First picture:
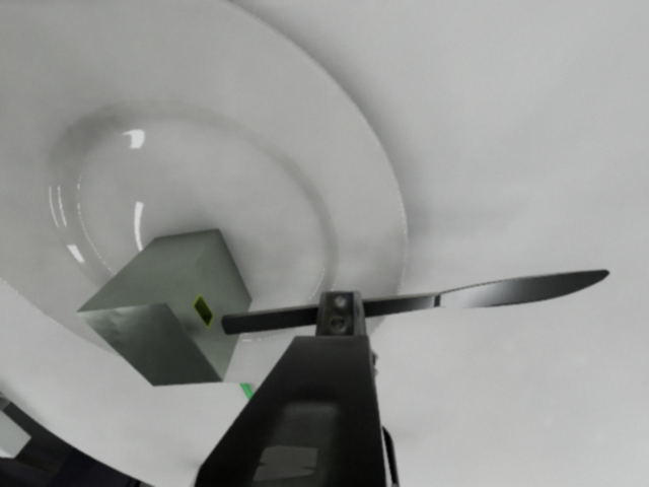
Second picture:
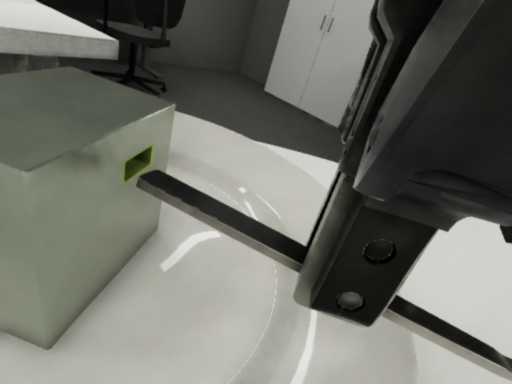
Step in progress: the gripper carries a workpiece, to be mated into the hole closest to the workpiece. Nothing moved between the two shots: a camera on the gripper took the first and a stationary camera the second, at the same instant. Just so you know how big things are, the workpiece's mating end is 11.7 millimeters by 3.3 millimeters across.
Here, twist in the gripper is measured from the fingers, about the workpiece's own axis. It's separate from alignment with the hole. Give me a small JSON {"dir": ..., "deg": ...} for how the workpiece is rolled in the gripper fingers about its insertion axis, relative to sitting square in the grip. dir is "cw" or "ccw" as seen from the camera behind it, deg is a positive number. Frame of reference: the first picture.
{"dir": "cw", "deg": 9}
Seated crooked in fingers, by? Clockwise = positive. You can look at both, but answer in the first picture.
+9°
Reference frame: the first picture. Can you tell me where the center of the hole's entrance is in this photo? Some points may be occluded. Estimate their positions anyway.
[204, 311]
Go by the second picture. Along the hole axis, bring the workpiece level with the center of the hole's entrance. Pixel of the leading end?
[121, 167]
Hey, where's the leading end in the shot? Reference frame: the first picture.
[223, 325]
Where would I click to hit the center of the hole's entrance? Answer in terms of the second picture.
[138, 163]
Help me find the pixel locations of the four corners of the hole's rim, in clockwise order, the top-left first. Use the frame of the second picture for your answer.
[125, 162], [152, 145], [150, 163], [124, 182]
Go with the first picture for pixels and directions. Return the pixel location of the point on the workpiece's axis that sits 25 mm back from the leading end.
[270, 319]
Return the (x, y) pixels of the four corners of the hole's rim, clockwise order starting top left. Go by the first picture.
[200, 295], [213, 315], [207, 326], [193, 306]
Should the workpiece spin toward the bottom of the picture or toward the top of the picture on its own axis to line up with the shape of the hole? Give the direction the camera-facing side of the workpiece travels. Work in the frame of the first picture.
Down
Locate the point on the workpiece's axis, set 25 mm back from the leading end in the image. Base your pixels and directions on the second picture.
[219, 215]
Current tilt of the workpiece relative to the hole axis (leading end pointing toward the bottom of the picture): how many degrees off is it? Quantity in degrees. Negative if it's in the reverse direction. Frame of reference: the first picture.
1
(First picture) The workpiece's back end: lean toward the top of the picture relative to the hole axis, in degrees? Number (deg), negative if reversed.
1
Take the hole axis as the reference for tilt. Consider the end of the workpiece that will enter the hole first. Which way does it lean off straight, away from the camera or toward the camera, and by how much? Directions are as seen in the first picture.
Toward the camera, 7°
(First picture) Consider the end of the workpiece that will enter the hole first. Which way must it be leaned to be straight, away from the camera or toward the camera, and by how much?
Away from the camera, 7°
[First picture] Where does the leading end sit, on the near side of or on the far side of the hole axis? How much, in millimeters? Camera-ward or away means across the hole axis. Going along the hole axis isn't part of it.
5.4 mm to the far side
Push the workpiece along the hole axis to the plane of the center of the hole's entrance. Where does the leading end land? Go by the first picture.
[209, 326]
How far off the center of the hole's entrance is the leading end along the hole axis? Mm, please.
7.9 mm
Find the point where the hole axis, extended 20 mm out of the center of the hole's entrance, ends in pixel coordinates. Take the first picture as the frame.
[240, 307]
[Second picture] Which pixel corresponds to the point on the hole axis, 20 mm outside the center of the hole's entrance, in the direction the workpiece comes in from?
[194, 183]
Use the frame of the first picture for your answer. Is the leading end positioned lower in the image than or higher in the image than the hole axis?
Lower
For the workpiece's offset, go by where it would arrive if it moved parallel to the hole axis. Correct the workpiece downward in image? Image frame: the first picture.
No
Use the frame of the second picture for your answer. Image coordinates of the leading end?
[145, 176]
